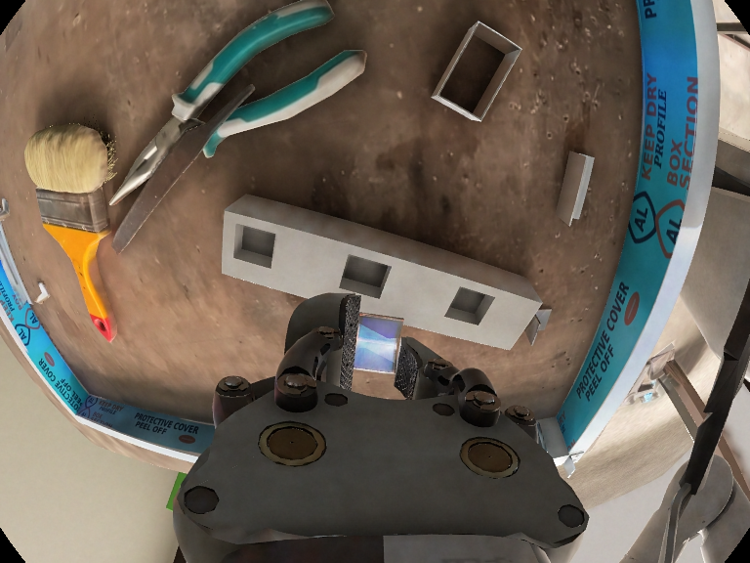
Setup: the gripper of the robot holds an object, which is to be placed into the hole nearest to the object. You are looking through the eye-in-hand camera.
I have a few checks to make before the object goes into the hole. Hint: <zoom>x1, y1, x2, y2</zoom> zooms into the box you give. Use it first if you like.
<zoom>300, 220, 470, 390</zoom>
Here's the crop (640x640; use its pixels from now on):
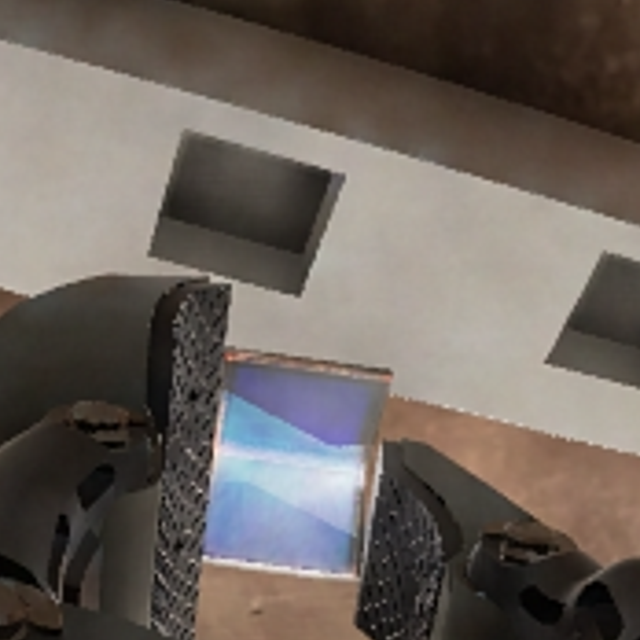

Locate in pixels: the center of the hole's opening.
(243, 216)

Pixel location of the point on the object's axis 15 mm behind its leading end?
(291, 499)

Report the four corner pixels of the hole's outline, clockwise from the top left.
(183, 128), (346, 175), (300, 298), (146, 255)

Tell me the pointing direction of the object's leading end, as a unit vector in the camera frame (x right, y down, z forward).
[0.06, -0.58, 0.81]

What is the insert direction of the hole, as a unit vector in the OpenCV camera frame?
[0.05, -0.53, 0.85]

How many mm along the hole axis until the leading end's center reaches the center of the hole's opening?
28 mm

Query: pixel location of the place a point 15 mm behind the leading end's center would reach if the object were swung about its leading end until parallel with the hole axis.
(292, 493)

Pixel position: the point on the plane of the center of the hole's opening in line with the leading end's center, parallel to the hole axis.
(304, 290)

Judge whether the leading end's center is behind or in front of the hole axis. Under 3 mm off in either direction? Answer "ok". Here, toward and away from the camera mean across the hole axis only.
Behind

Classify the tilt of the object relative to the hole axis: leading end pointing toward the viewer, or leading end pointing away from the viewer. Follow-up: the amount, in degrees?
Toward, 4 degrees

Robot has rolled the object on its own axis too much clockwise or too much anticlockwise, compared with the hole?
anticlockwise

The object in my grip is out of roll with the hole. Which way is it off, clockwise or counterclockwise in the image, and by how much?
Counterclockwise, by 8°.

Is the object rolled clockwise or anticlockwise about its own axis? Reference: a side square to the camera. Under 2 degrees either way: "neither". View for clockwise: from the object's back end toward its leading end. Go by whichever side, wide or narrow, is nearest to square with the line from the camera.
Clockwise

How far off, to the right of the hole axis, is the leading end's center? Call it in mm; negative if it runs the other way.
10

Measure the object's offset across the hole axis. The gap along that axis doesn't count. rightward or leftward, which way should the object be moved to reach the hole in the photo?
leftward
